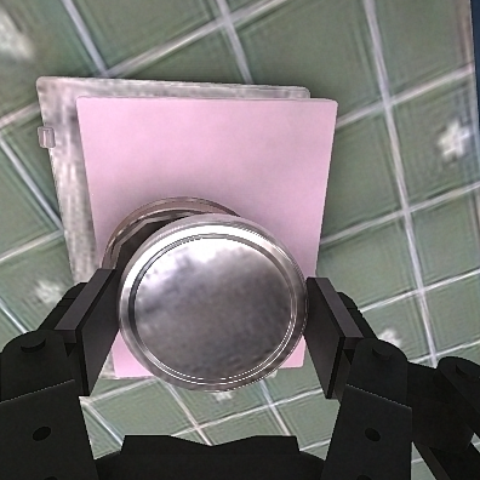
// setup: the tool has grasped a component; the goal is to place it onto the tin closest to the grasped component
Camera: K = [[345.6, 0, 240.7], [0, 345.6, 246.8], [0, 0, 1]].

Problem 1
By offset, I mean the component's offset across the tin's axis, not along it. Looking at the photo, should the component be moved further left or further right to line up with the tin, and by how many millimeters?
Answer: Further left, 11 mm
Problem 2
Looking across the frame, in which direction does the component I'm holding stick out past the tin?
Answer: To the right.
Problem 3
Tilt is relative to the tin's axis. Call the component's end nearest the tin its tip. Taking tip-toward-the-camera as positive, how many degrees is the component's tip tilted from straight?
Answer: -8.7 degrees
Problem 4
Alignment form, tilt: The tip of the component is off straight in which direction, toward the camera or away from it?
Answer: The tip is off straight by 8.7° away from the camera.
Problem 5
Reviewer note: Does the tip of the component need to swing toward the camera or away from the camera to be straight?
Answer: The tip needs to swing 8.7° toward the camera.
